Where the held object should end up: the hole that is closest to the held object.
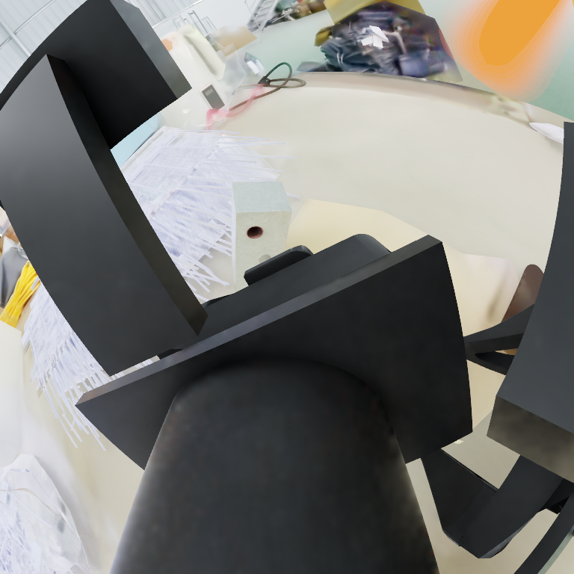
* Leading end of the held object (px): [264, 259]
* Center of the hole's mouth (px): [254, 232]
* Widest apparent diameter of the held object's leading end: 13 px
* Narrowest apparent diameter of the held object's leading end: 9 px
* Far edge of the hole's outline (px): [256, 237]
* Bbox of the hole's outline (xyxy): [247, 226, 262, 238]
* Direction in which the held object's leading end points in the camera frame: [-0.42, -0.71, 0.57]
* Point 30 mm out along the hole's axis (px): [261, 264]
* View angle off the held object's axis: 48 degrees
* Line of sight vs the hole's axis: 43 degrees
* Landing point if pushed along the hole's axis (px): [257, 228]
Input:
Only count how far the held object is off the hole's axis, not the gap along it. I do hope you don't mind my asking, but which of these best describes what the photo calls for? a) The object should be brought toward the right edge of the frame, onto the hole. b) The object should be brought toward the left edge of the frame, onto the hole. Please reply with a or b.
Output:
b
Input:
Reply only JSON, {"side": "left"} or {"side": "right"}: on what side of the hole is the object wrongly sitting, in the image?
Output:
{"side": "right"}
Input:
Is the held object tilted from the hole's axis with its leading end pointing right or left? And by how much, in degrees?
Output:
Unclear from this view: somewhere between 40 degrees left and 9 degrees left. A closer look or another angle would help.
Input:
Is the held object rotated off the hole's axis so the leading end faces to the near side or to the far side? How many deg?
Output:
Hard to tell from this view: probably between 21 degrees to the near side and 10 degrees to the far side. A closer look or another angle would help.
